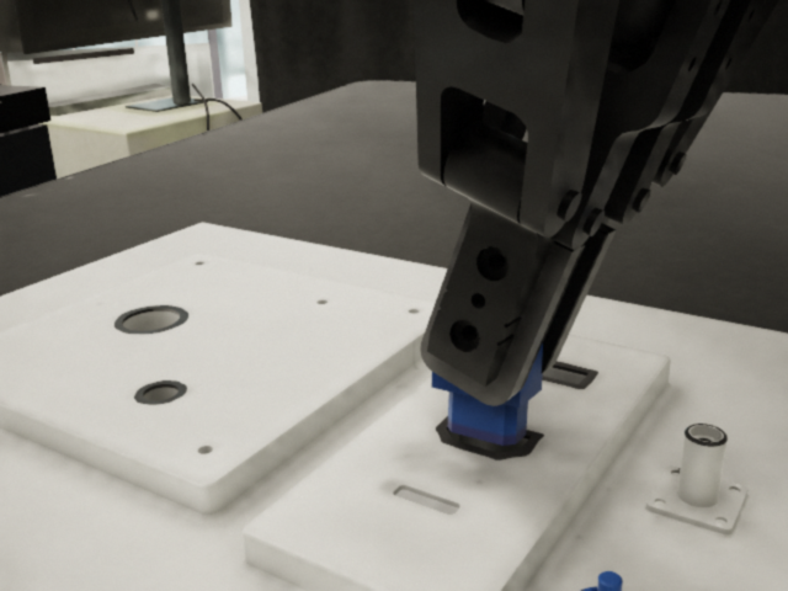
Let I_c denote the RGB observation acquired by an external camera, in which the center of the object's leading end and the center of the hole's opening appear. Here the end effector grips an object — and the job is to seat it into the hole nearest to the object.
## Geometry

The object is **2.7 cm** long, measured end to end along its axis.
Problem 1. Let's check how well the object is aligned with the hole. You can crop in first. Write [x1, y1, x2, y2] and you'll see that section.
[430, 370, 580, 520]
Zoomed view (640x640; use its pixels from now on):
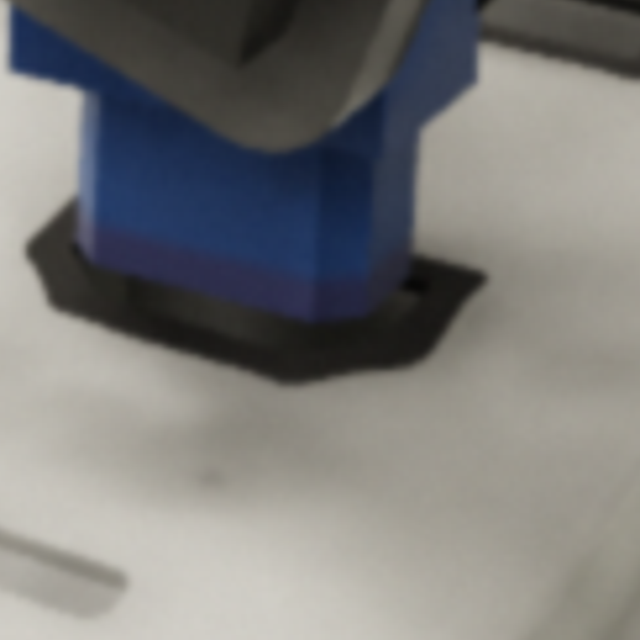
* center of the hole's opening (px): (230, 279)
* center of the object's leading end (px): (233, 265)
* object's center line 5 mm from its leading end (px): (236, 176)
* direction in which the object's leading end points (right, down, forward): [0.00, 0.96, 0.27]
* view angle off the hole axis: 59°
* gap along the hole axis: 2.7 mm
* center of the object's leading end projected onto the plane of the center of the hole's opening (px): (232, 310)
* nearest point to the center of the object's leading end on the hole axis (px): (230, 235)
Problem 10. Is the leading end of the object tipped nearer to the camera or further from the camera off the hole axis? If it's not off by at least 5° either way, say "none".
nearer
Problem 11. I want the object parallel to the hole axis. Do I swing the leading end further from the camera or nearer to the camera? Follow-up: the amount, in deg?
further, 7°
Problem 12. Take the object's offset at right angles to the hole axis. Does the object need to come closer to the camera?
No.
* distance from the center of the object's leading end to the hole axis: 3.1 mm
